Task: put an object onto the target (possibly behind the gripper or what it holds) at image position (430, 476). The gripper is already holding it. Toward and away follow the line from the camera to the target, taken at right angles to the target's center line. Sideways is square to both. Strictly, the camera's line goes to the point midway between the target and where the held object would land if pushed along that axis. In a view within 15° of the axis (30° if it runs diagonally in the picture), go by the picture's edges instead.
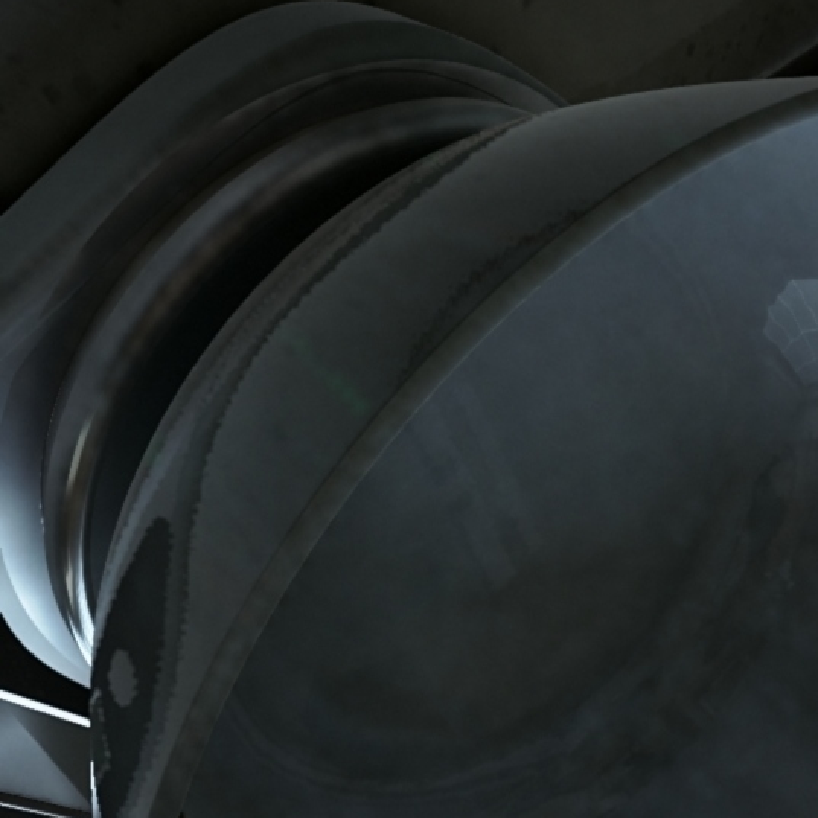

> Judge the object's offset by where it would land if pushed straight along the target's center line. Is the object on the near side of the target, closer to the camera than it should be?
No
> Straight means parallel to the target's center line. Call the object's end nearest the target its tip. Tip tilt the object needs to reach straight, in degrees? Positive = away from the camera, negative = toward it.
-10.2°
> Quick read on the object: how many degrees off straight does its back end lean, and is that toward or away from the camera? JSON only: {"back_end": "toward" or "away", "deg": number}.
{"back_end": "toward", "deg": 10.2}
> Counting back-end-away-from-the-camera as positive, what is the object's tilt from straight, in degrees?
-10.2 degrees
